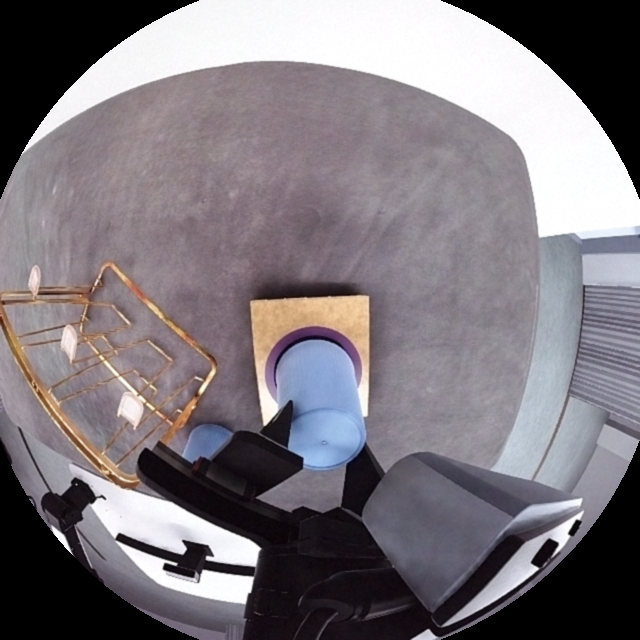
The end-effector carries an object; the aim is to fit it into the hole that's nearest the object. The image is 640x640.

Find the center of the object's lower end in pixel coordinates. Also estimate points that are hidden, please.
(315, 377)

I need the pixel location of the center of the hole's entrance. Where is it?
(314, 375)

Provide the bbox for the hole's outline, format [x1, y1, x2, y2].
[273, 335, 353, 410]

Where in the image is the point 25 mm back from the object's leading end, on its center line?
(316, 387)

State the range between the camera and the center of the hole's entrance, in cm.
25.5 cm

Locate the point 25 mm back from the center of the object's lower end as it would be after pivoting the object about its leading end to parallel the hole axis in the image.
(318, 386)

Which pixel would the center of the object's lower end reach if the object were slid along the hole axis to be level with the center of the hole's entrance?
(315, 375)

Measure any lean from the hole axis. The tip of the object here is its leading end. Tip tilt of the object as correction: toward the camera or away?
As correction, the tip should be tilted 3° away from the camera.

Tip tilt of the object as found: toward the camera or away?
As found, the tip is tilted 3° toward the camera.
